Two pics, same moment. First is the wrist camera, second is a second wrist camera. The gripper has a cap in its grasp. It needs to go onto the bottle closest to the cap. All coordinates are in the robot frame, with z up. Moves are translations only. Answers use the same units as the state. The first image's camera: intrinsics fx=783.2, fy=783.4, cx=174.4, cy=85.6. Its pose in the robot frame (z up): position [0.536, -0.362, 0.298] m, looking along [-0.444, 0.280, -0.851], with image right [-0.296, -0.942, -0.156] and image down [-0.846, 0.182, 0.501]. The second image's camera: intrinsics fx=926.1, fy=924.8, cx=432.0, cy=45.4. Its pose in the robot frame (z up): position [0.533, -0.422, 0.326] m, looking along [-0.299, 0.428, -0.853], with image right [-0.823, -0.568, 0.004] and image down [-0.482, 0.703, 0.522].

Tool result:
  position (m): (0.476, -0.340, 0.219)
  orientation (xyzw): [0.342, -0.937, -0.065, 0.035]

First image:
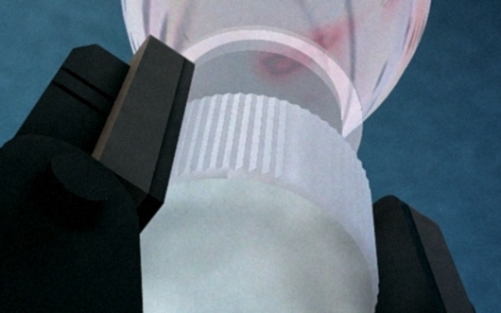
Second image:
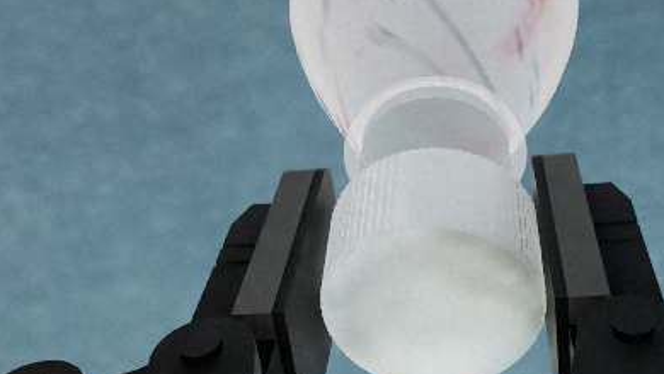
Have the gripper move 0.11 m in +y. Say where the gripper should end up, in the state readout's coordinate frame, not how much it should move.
(0.476, -0.230, 0.219)
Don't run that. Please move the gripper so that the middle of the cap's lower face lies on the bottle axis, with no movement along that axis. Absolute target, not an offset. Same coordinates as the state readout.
(0.476, -0.340, 0.219)
